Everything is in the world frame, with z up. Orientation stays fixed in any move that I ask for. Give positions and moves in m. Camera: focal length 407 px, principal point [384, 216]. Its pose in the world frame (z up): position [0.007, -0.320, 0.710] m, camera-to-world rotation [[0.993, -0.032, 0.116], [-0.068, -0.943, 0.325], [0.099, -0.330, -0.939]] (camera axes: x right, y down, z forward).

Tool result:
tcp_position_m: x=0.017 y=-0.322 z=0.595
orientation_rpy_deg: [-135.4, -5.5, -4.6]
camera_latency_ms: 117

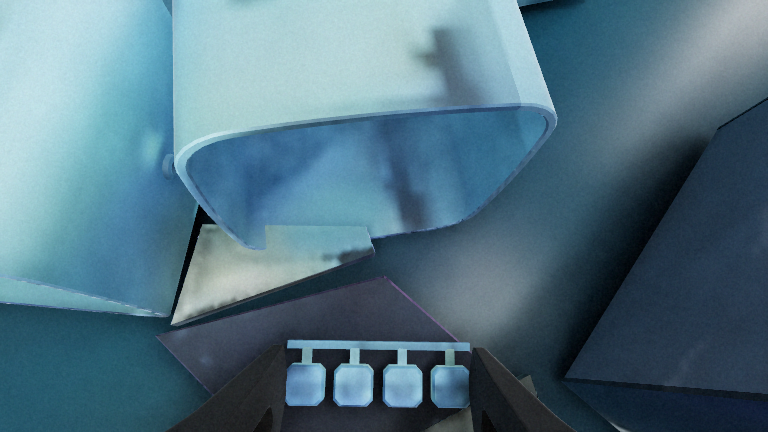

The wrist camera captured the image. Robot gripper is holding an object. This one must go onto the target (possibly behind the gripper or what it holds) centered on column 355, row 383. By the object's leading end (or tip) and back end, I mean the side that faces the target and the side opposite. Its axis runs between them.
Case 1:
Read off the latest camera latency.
117 ms
